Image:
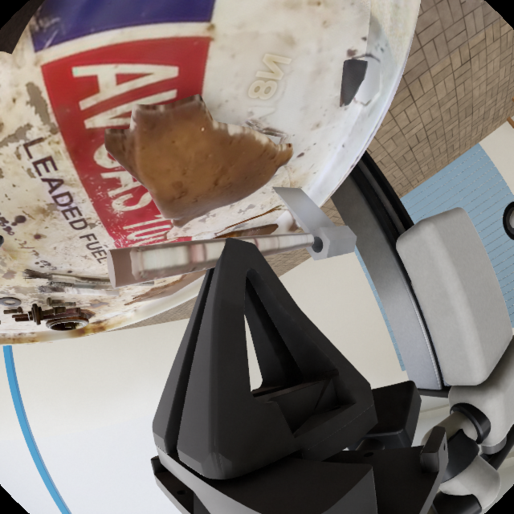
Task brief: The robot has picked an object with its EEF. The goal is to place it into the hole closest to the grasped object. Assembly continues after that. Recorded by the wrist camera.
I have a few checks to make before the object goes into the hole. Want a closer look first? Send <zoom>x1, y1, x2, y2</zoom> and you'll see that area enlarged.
<zoom>260, 180, 360, 280</zoom>
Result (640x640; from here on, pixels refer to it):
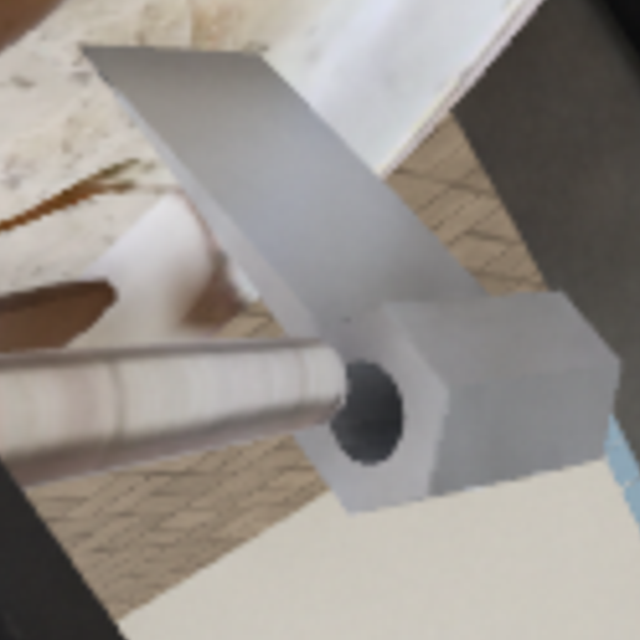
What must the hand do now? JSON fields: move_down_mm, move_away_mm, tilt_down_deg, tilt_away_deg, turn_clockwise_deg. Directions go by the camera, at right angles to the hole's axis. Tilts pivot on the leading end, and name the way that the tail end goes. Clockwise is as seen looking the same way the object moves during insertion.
{"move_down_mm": 3.6, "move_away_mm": -2.0, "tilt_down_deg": -1, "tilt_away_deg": 14, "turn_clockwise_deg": 0}
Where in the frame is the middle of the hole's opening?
[364, 412]
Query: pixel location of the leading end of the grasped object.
[310, 381]
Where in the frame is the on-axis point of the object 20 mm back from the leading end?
[184, 398]
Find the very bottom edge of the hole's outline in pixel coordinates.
[372, 465]
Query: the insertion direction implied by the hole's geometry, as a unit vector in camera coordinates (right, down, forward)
[0.84, -0.14, 0.52]
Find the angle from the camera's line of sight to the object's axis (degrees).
31.7 deg
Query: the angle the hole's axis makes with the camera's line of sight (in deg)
43.5 deg
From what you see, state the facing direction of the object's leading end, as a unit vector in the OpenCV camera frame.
[0.69, -0.13, 0.71]
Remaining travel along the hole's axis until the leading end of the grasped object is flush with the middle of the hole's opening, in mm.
4.5 mm
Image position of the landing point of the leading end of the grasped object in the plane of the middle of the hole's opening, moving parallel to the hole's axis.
[344, 377]
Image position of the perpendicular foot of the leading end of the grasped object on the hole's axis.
[331, 417]
